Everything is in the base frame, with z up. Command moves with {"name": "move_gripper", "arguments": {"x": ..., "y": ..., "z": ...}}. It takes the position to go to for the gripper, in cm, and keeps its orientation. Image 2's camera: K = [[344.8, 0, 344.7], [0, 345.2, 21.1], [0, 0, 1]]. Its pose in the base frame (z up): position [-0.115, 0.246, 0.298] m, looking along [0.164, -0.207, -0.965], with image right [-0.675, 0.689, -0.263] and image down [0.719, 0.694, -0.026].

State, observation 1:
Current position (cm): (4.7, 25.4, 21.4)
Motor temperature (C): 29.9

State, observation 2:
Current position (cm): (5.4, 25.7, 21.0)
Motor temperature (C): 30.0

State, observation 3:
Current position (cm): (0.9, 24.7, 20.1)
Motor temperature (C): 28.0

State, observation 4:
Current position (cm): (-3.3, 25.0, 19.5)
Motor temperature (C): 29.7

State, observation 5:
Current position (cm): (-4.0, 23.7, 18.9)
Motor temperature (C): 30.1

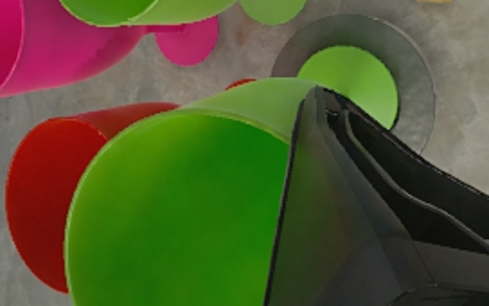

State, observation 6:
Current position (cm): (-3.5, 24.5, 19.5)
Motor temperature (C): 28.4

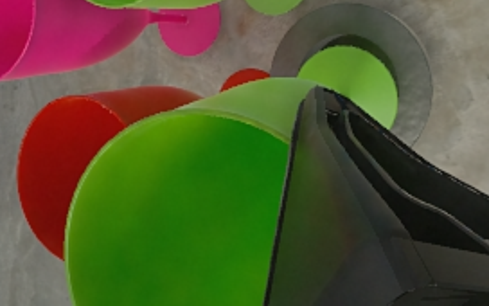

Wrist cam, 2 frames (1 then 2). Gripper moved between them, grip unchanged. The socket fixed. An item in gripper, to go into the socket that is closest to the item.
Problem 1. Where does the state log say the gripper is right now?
(-3.5, 24.5, 19.5)
